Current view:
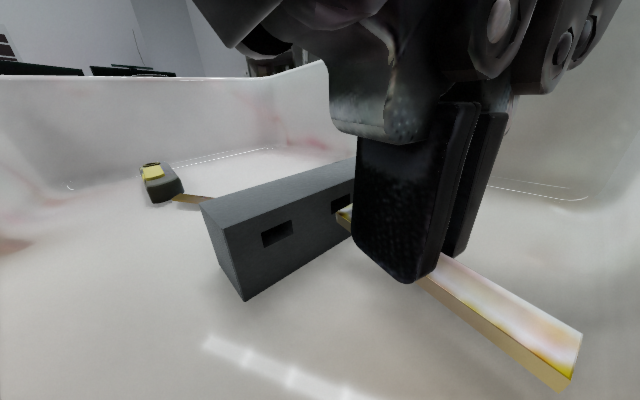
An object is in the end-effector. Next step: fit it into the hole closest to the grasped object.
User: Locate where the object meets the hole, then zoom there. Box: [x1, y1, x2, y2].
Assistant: [280, 160, 380, 260]
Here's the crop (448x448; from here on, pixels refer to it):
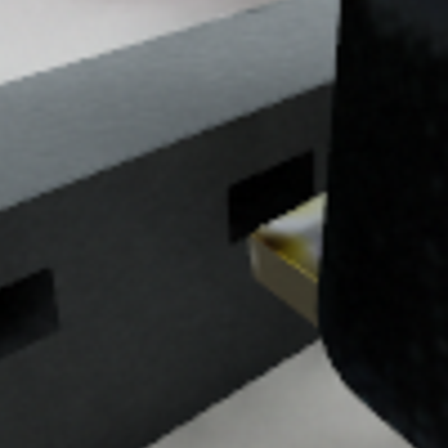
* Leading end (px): (293, 228)
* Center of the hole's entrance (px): (273, 195)
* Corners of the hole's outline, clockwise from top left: (226, 187), (314, 148), (315, 203), (230, 245)
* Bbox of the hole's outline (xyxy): [226, 148, 315, 245]
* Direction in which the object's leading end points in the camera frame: [-0.53, -0.37, 0.77]
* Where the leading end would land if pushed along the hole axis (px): (254, 213)
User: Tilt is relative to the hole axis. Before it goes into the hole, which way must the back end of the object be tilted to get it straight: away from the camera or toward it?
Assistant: The back end must be tilted 6° away from the camera.
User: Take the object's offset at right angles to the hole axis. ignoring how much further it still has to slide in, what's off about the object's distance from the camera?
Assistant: it's too close
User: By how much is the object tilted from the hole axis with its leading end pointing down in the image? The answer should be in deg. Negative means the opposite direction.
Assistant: -8
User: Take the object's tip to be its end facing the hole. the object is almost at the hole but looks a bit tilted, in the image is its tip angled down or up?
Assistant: its tip is angled up.
